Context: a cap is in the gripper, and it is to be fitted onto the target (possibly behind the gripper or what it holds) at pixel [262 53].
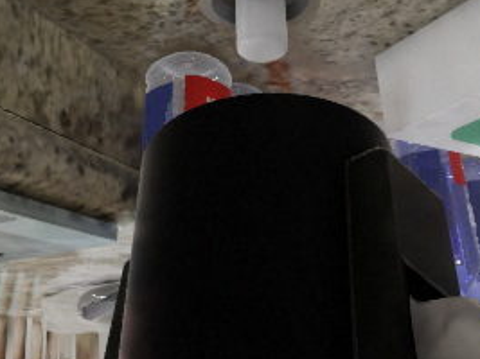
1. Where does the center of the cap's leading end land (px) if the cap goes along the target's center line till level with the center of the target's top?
(261,46)
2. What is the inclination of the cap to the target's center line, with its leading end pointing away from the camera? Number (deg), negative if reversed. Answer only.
+15.0
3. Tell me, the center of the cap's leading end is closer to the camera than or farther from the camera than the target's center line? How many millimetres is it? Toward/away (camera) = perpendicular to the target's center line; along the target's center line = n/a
Closer, 3 mm
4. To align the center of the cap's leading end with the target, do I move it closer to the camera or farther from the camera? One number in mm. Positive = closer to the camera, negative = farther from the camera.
-3
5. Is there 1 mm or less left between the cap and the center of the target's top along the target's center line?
No
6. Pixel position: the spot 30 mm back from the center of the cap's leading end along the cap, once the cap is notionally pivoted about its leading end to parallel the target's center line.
(275,330)
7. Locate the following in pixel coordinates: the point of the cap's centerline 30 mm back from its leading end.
(273,320)
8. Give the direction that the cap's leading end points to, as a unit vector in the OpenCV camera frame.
[-0.01, -0.70, 0.71]
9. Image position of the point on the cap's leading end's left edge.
(143,174)
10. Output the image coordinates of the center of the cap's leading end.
(267,170)
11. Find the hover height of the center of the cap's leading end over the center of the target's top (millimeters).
29 mm
